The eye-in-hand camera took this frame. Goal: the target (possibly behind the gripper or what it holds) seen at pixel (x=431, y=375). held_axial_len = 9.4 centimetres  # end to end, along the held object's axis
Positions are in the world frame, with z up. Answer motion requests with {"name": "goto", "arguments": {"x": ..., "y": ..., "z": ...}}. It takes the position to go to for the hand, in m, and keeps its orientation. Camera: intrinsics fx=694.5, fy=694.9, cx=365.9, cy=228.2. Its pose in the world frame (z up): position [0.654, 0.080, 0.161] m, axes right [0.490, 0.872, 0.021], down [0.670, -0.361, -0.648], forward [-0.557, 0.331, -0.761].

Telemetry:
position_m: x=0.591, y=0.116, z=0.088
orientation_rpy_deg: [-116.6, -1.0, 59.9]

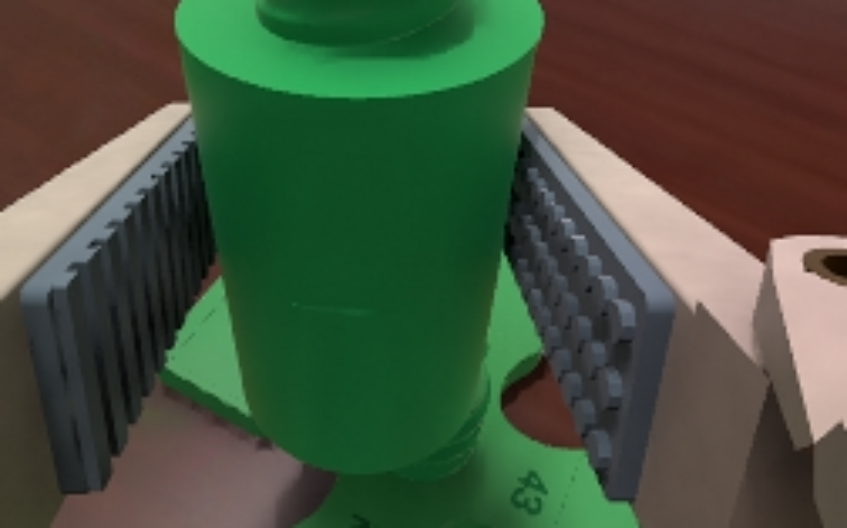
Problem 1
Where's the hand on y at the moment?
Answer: 0.116 m
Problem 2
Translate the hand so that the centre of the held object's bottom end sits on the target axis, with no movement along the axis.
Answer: {"name": "goto", "arguments": {"x": 0.594, "y": 0.131, "z": 0.088}}
